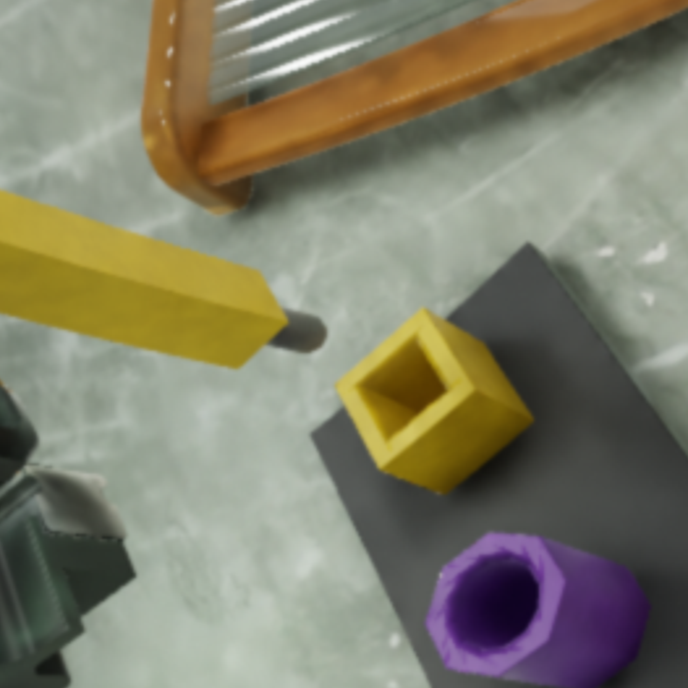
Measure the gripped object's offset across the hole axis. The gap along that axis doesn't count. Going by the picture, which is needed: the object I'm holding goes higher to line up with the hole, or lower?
lower
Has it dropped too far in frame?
No
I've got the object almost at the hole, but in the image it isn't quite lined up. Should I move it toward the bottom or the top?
bottom
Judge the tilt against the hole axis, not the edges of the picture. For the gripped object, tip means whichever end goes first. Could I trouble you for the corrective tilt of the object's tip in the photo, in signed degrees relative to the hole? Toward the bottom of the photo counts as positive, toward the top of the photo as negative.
+8°
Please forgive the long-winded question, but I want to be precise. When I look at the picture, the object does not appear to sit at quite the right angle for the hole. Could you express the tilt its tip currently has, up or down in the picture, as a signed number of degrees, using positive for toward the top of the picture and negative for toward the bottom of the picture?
+8°
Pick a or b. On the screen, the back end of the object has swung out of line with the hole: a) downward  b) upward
a
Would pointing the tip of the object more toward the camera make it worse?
No
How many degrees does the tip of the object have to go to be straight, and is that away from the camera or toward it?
2°, toward the camera
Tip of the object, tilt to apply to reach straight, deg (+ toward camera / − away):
2°
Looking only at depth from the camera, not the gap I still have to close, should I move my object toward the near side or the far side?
Toward the near side.
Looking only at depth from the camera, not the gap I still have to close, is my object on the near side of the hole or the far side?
It's on the far side.
